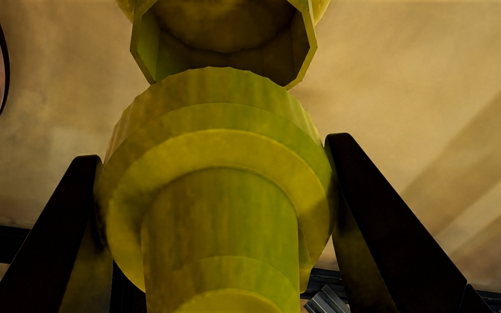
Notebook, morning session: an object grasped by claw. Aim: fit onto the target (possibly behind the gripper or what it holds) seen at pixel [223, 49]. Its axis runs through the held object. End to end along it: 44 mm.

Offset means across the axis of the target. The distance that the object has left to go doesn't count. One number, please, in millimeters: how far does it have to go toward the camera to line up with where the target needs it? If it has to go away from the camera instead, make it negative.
+15 mm
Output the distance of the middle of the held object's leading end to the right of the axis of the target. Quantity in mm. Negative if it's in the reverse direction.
-1
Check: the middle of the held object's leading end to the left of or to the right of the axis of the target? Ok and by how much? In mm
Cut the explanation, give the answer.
left, 1 mm
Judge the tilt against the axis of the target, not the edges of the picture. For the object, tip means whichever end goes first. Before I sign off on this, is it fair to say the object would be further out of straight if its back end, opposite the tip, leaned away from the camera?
No
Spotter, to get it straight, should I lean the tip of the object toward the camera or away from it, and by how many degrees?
Toward the camera, 24.4°
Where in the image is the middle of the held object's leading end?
(216, 167)
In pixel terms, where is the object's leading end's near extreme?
(215, 65)
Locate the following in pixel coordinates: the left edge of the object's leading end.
(106, 168)
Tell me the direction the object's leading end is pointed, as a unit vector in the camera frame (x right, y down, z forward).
[-0.08, -0.47, 0.88]
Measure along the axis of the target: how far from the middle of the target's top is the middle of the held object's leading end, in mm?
17 mm
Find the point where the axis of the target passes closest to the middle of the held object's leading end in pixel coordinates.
(223, 114)
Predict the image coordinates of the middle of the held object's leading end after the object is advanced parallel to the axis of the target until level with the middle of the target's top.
(217, 104)
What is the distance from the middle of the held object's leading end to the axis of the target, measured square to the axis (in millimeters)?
15 mm
